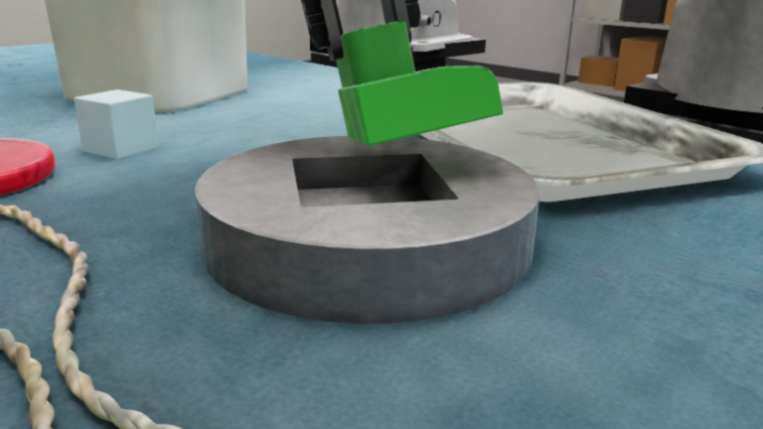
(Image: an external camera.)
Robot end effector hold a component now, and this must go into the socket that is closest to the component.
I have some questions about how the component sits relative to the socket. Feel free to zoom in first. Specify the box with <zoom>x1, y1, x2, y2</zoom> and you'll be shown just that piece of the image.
<zoom>270, 0, 680, 410</zoom>
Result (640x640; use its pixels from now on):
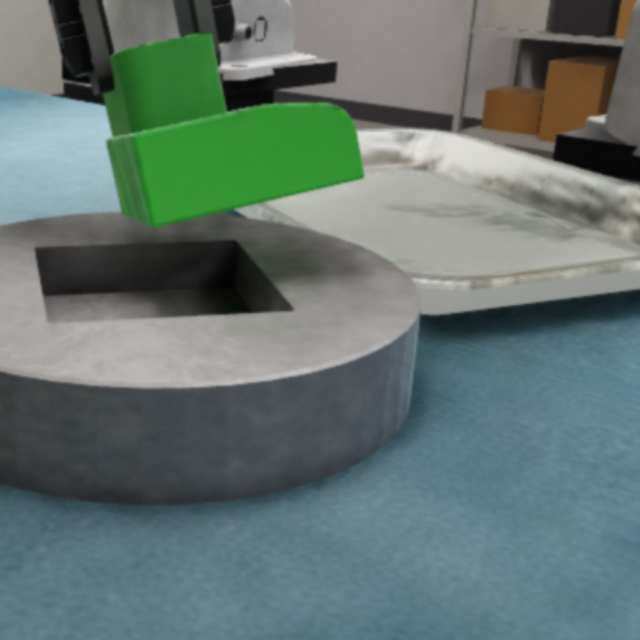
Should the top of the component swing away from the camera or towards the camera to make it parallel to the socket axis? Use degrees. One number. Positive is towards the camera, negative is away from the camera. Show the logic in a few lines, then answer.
If it were straight, the component would be seen about 76° from end-on
It's seen about 85° from end-on
Its top leans 85 - 76 = 9° away from the camera, so its lower end points towards the camera
=> 9
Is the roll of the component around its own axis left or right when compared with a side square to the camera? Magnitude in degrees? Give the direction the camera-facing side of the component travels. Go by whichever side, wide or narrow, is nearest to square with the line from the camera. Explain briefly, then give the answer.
Across its lower end, its midline runs from (135, 221) to (328, 176)
Square to the camera, that would run from (135, 219) to (333, 177)
So it's rolled about 13° right
=> Right, 13 degrees
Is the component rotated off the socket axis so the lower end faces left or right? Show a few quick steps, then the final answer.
Lower end at (233, 198)
30 mm back along its center line: (214, 102)
If it were straight, that would be at (237, 101)
The difference has a component of 22.9 px left
At about 3.3 px/mm, that's 22.9 / 3.3 = 6.9 mm
Its top leans asin(6.9 / 30) = 13° that way, so its lower end points right
=> Right
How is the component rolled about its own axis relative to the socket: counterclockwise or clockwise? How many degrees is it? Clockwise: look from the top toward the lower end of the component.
Counterclockwise, 1 degree
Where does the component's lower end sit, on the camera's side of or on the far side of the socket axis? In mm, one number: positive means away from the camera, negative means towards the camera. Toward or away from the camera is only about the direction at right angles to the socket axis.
24.2
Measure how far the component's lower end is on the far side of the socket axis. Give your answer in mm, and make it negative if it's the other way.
24.2
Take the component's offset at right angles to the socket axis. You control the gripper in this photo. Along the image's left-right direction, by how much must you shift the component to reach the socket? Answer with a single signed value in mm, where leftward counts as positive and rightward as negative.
+23.7 mm
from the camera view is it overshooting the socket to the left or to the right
to the right
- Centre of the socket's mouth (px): (153, 276)
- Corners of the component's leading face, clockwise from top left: (122, 215), (297, 174), (366, 178), (152, 228)
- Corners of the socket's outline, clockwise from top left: (34, 247), (235, 240), (296, 311), (47, 323)
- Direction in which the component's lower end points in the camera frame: [0.21, 0.95, 0.21]
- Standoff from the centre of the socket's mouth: 18.2 mm
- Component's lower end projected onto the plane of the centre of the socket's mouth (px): (231, 254)
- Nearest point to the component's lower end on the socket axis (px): (154, 217)
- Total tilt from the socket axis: 16 degrees
